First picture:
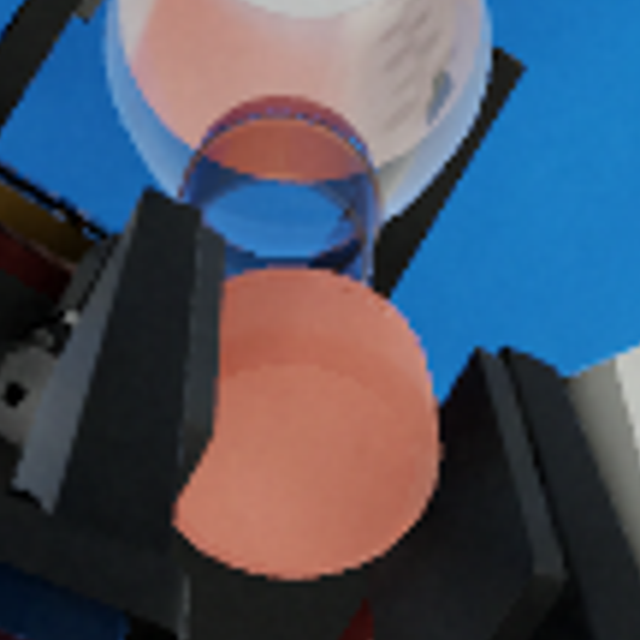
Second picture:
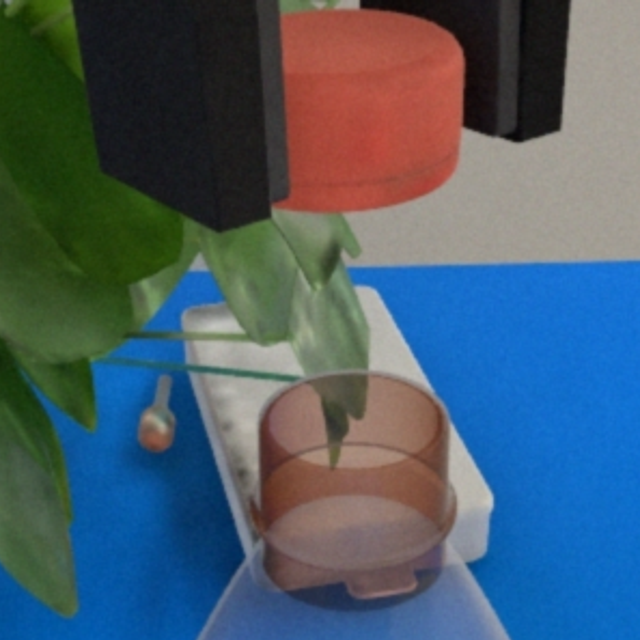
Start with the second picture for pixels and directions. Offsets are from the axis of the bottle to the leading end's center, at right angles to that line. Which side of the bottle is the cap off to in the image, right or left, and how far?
Left, 2.5 mm
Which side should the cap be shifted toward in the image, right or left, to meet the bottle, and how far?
Right, 2.5 mm
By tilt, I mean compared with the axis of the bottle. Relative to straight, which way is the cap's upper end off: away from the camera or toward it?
Its upper end is off away from the camera.
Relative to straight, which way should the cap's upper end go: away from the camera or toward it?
Its upper end should go toward the camera.
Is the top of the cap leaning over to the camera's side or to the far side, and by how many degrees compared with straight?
To the far side, 2 degrees.
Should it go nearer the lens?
Yes
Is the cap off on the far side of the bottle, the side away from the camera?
Yes
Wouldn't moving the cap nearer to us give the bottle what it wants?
Yes
